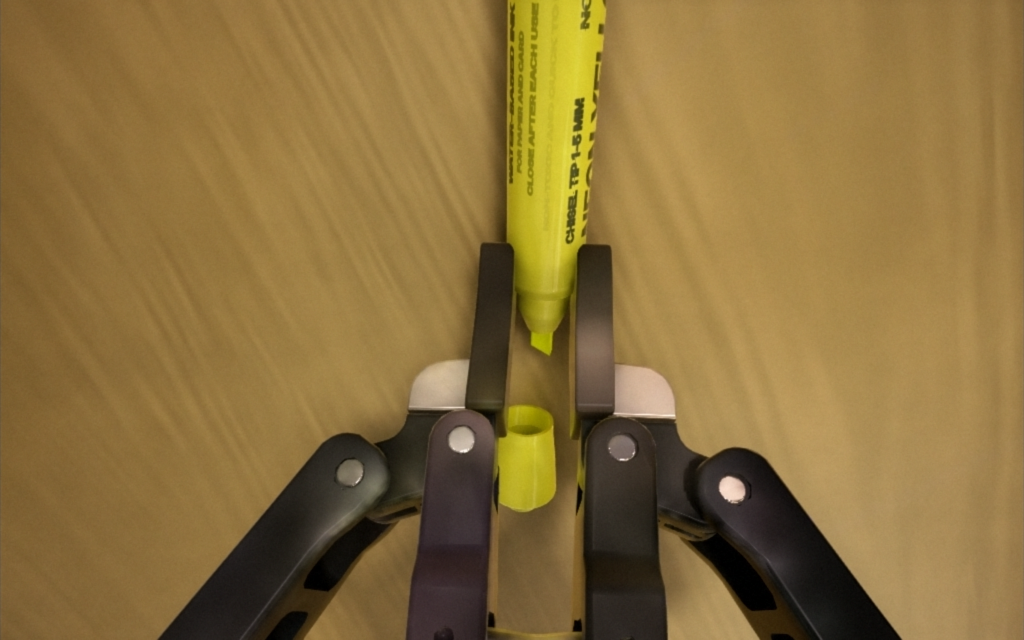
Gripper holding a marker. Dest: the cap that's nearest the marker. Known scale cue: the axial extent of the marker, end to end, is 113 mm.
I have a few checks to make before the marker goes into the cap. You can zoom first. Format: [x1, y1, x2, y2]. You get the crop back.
[380, 190, 720, 530]
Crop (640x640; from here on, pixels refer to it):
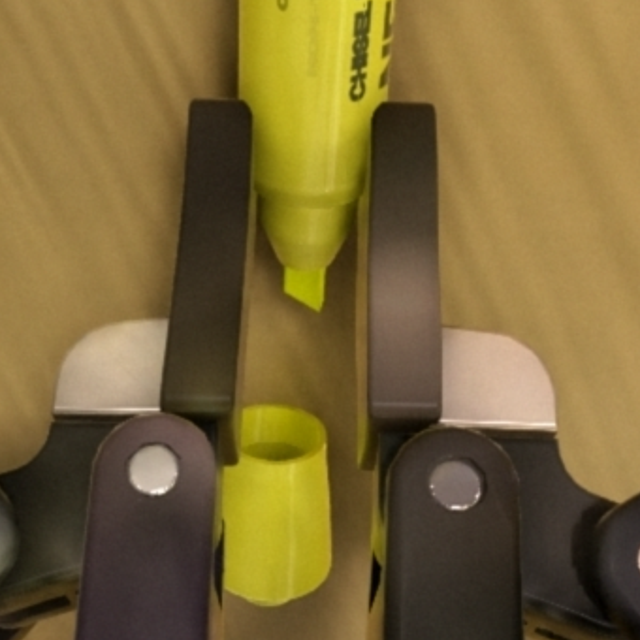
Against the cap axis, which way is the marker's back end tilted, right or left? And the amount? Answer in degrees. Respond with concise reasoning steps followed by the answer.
Leading end at [310, 304]
30 mm back along its center line: [320, 99]
If it were straight, that would be at [323, 81]
The difference has a component of 2.3 px left
At about 8.61 px/mm, that's 2.3 / 8.61 = 0.3 mm
Its back end leans asin(0.3 / 30) = 1° that way, so its leading end points right
So: 1° left
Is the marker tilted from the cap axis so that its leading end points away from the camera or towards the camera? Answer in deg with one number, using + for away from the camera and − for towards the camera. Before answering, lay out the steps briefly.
If it were straight, the marker would be seen about 62° from end-on
It's seen about 51° from end-on
Its back end leans 62 - 51 = 11° towards the camera, so its leading end points away from the camera
So: 11
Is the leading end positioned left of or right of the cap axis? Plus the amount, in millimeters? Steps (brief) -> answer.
Leading end at [310, 304], cap at [274, 433]
Gap along the axis ≈ 22.5 mm
Pushed straight in, it lands at [302, 447]
Its miss has a component of 28.8 px right
Scale that way ≈ 7.19 px/mm
Offset = 28.8 / 7.19 = 4.0 mm
So: 4.0 mm right
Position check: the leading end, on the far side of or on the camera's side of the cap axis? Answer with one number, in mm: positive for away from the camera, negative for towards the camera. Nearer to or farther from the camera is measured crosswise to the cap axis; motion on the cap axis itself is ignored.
-3.1
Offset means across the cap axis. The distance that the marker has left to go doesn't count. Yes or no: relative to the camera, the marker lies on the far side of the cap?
No
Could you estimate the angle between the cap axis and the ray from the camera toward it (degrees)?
55
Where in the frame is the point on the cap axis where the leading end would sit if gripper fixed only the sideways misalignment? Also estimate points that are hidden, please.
[280, 291]
